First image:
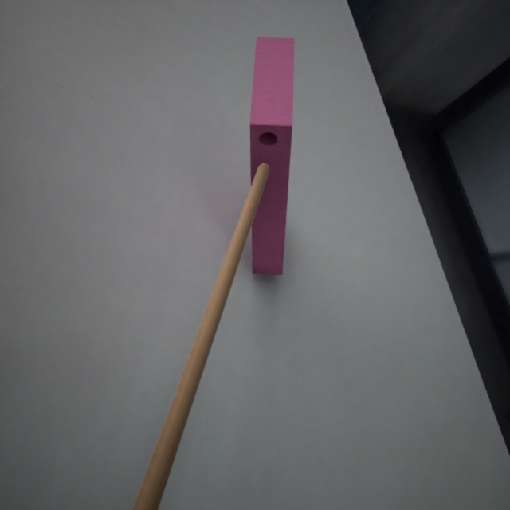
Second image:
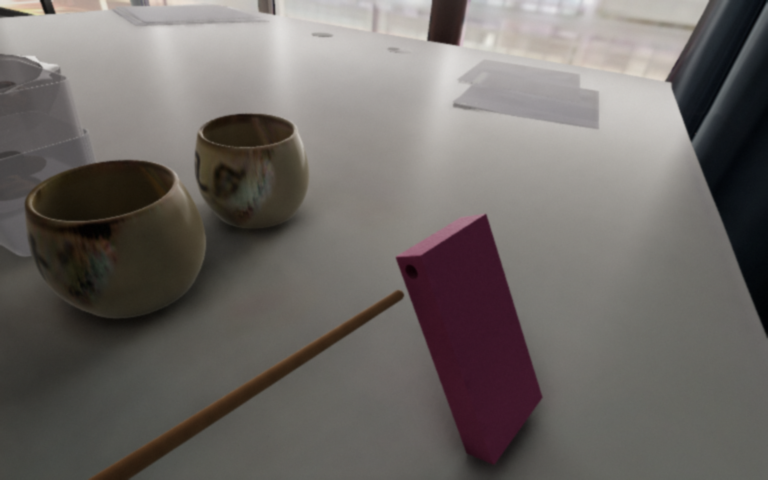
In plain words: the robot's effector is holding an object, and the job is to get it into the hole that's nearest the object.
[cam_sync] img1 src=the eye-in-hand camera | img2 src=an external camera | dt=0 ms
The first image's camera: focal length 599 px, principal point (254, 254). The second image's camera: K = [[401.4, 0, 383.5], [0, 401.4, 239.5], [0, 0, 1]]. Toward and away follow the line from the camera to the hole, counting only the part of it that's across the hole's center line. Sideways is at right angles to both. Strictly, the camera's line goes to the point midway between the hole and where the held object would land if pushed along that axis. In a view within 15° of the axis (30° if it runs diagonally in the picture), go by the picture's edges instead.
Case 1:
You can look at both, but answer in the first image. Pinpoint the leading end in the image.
(265, 165)
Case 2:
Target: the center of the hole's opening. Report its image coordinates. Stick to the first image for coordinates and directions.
(268, 139)
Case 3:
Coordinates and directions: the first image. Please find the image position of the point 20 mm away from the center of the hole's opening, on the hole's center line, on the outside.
(265, 187)
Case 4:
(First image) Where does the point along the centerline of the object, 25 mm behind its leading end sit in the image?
(243, 228)
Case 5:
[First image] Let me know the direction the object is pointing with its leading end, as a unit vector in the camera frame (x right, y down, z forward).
[0.27, -0.84, 0.48]
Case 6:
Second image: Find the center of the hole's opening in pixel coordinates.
(411, 271)
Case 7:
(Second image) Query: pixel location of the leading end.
(402, 292)
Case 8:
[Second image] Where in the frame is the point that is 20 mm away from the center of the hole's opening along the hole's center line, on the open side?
(372, 297)
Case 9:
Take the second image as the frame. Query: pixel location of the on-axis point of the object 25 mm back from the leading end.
(344, 329)
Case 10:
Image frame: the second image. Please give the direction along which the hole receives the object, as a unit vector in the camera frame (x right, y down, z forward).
[0.69, -0.38, 0.61]
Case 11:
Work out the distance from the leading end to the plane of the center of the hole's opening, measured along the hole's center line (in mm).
7
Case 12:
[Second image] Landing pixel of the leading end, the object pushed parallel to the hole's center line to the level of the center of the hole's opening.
(414, 284)
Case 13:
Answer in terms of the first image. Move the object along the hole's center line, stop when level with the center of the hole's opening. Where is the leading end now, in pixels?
(266, 149)
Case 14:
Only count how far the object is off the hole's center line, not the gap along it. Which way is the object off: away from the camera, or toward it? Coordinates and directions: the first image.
away
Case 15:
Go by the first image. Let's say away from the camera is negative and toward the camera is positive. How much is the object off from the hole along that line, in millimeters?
-5 mm
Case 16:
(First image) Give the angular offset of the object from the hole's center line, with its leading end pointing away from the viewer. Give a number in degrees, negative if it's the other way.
-4
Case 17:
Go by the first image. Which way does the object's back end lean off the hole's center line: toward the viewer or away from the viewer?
away
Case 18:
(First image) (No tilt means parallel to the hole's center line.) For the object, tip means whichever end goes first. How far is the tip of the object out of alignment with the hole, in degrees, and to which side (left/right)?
13 degrees, right
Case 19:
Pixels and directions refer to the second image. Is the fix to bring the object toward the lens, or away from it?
Toward the lens, 3 mm.
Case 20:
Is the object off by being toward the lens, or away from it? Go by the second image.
Away from the lens, 3 mm.
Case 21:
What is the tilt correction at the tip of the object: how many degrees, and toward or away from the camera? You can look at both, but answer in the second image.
13° away from the camera
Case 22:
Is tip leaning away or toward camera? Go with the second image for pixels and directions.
toward
